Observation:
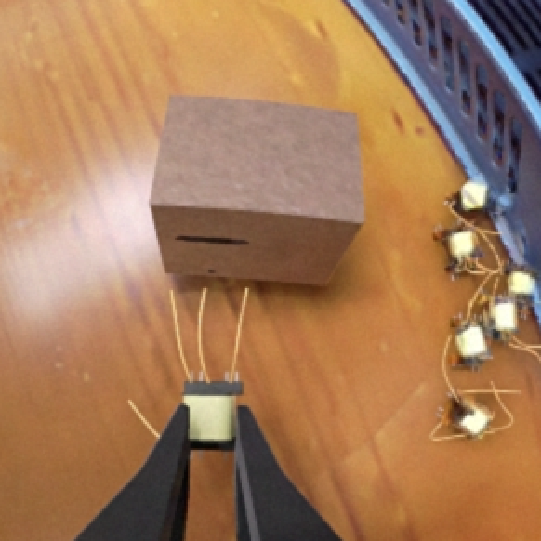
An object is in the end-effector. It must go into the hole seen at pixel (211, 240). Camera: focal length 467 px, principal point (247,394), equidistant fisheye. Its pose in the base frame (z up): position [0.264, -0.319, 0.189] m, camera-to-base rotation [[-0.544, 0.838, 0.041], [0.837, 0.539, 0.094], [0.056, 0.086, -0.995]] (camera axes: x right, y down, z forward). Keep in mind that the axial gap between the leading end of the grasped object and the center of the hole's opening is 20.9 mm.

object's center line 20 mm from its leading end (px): (207,358)
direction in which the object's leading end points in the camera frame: [0.01, -1.00, 0.00]
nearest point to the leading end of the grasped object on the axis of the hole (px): (206,300)
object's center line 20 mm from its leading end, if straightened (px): (203,356)
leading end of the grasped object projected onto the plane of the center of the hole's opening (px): (214,225)
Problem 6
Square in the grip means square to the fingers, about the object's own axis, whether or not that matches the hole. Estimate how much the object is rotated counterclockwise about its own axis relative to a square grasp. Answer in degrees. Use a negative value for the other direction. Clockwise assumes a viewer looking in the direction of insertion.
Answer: +11
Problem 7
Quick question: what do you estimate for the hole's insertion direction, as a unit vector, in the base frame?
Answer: [-0.85, -0.47, -0.24]
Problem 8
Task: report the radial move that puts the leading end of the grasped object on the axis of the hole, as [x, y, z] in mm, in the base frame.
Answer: [2.5, 0.5, -9.6]
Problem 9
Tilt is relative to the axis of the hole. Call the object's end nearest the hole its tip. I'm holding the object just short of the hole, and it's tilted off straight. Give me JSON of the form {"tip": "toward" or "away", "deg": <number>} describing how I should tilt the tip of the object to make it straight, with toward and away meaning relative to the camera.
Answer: {"tip": "away", "deg": 9}
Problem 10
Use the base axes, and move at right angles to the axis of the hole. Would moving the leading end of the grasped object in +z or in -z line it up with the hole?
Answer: -z
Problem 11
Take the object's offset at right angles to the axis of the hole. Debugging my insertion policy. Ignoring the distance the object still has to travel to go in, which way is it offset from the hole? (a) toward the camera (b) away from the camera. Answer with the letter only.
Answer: a
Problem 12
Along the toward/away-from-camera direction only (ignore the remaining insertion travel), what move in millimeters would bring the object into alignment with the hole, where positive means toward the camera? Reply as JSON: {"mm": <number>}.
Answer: {"mm": -10}
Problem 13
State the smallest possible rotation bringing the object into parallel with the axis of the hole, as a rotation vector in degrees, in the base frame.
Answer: [5, -8, -3]
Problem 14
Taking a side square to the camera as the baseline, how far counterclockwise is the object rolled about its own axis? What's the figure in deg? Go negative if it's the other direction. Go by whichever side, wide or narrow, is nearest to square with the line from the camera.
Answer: +12
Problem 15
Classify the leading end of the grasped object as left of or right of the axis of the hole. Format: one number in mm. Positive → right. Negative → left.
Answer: 0
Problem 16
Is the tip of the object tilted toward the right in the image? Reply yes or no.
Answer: no
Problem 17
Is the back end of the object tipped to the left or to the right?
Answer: right
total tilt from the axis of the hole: 10°
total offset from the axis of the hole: 10 mm
